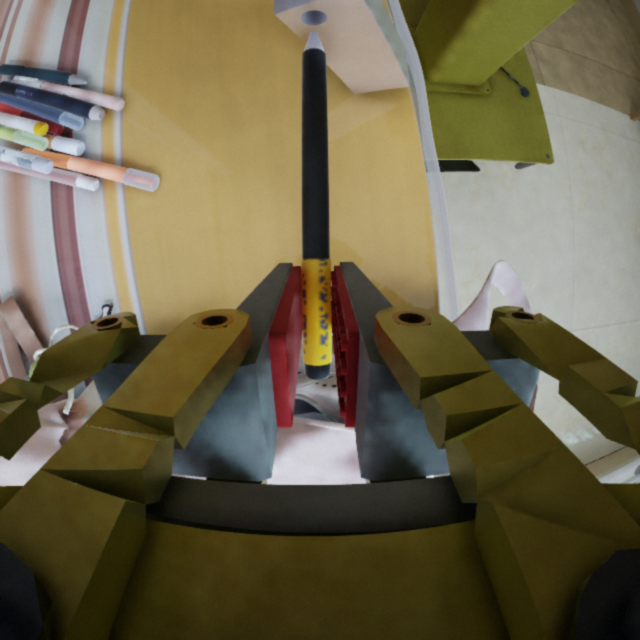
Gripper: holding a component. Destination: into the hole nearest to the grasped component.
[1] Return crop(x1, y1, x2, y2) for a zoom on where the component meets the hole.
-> crop(260, 0, 370, 110)
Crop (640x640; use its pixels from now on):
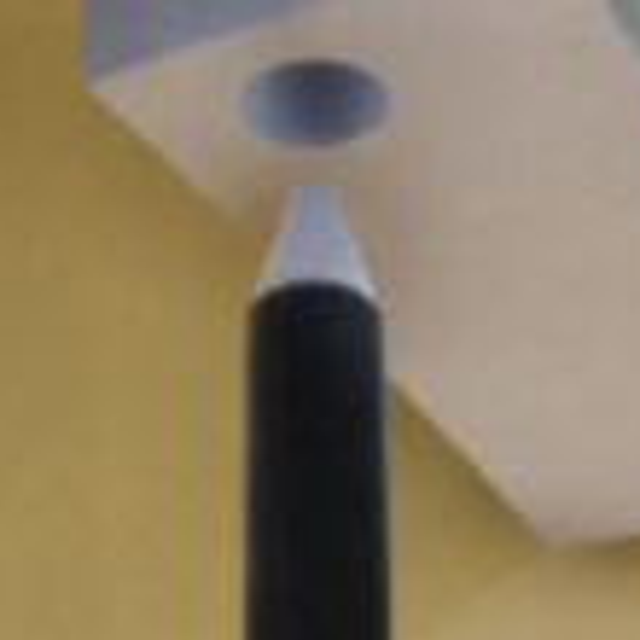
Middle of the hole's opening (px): (313, 104)
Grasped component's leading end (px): (313, 181)
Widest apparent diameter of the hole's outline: 154 px
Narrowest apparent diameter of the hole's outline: 86 px
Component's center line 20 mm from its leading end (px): (314, 392)
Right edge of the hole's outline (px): (390, 102)
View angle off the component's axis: 48°
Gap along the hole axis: 0.7 mm
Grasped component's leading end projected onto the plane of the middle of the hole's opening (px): (312, 173)
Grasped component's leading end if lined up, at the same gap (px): (313, 112)
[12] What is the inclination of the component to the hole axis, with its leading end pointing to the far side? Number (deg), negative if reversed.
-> 4
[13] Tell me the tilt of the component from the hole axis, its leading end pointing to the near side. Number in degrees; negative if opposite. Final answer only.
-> -4
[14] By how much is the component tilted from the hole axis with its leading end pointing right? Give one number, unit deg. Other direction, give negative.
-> 1
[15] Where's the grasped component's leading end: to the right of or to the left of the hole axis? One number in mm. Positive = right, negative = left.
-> -0.2
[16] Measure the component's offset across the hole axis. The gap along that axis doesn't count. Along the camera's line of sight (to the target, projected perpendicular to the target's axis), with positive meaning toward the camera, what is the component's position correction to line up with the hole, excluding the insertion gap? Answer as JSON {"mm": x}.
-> {"mm": 8.3}
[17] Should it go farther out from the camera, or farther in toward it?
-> Farther in toward the camera, 8.3 mm.
